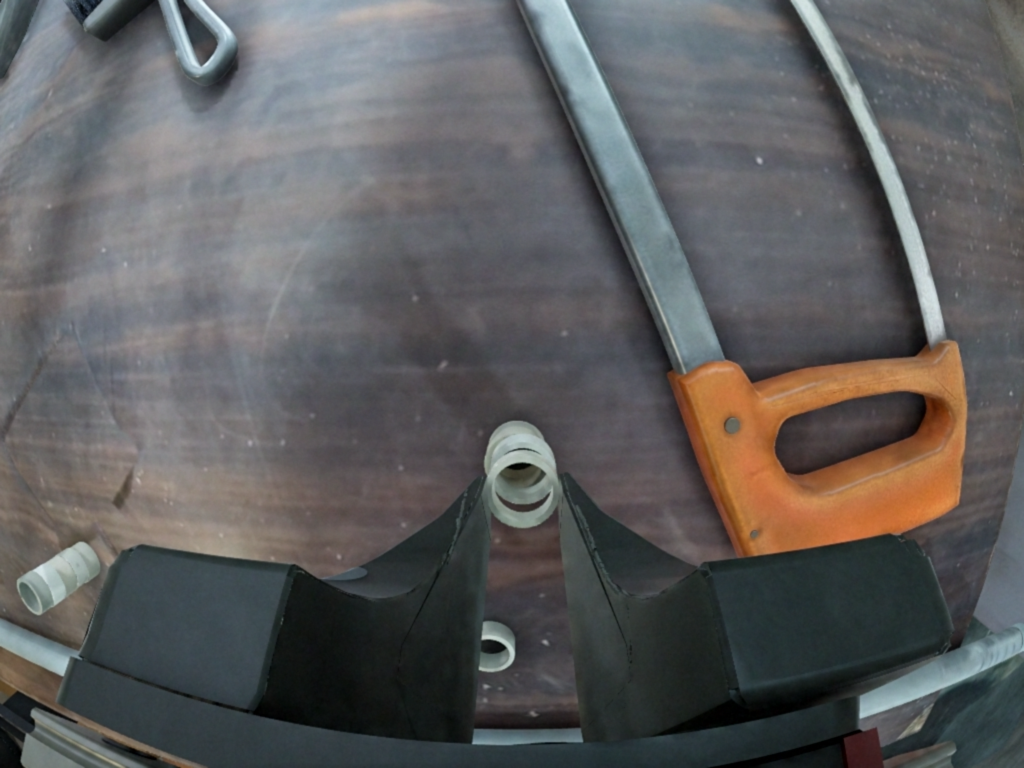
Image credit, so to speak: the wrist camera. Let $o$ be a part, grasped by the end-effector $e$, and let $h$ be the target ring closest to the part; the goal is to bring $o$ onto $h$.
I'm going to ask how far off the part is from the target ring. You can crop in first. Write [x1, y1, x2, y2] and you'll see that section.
[440, 410, 590, 560]
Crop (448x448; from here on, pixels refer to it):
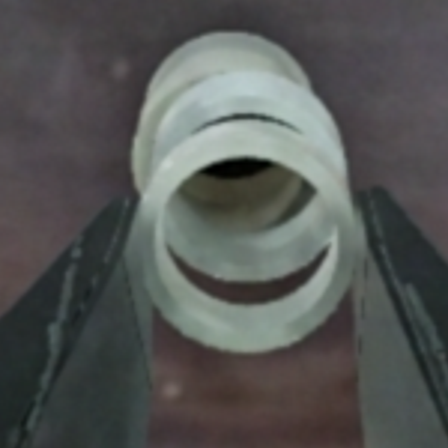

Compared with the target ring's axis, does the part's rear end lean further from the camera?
no

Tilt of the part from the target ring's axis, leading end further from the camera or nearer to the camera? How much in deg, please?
9° further

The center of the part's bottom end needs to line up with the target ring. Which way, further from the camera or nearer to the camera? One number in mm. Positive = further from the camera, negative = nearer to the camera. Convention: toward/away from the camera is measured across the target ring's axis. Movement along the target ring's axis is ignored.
-0.5
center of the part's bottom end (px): (248, 223)
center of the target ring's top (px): (247, 190)
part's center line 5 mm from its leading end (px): (247, 234)
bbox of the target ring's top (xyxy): [147, 94, 348, 283]
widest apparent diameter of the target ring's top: 201 px
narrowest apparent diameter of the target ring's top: 188 px
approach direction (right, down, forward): [0.02, -0.17, 0.99]
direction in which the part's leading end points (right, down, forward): [0.04, -0.02, 1.00]
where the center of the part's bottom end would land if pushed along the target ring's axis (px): (248, 195)
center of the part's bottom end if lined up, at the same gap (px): (247, 218)
